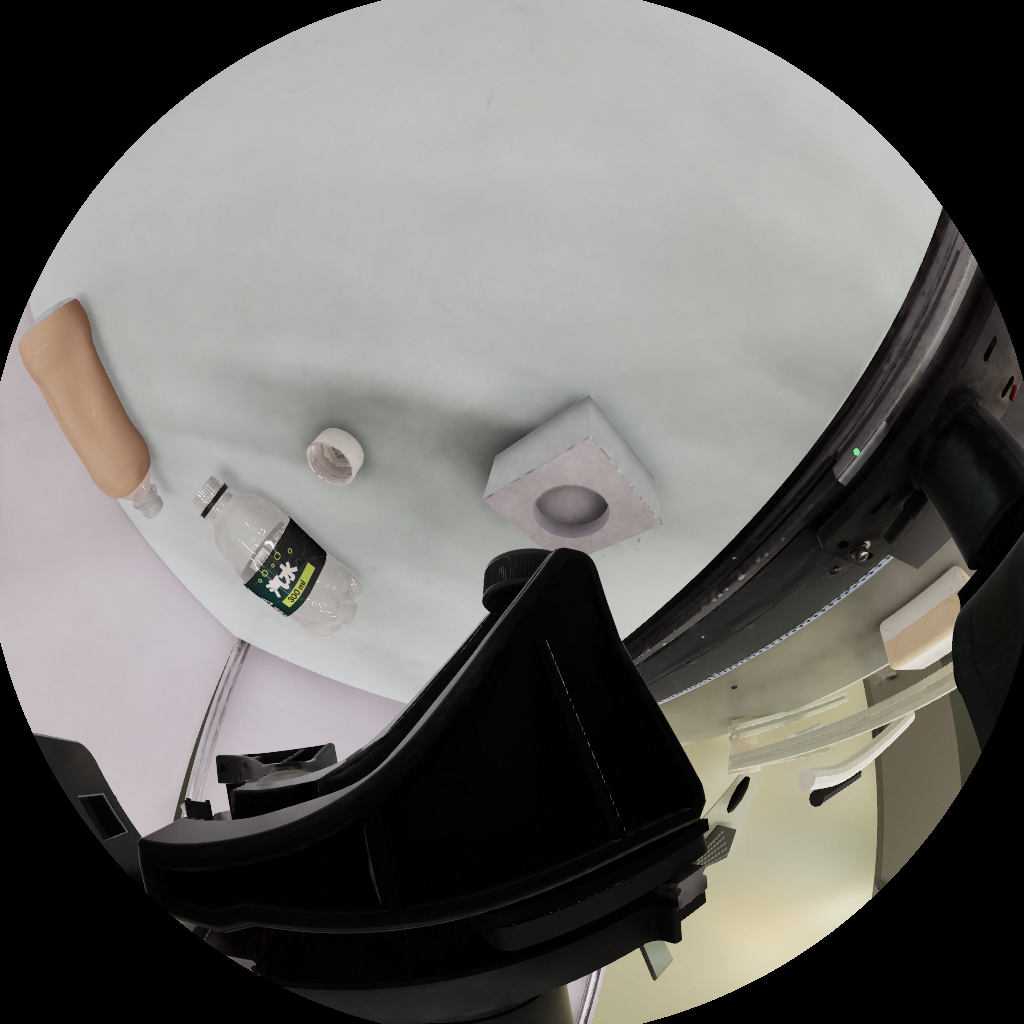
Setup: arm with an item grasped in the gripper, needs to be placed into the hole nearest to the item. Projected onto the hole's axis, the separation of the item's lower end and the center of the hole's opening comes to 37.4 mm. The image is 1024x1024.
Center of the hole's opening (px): (571, 513)
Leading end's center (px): (529, 569)
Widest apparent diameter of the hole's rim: 76 px
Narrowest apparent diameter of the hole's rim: 53 px
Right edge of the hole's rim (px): (608, 517)
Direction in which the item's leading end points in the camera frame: [0.01, -0.79, 0.61]
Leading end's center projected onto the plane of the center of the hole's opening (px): (541, 491)
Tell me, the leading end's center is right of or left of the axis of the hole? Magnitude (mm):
Left, 13 mm
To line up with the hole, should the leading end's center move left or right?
Right
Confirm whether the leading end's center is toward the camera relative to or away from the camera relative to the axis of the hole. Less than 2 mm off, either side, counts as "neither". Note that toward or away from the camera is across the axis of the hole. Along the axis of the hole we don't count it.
Toward
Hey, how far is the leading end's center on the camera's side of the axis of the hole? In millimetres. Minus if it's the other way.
11
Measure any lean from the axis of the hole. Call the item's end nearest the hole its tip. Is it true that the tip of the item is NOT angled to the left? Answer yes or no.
no
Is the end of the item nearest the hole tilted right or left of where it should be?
left
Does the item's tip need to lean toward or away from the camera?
It needs to lean away from the camera.
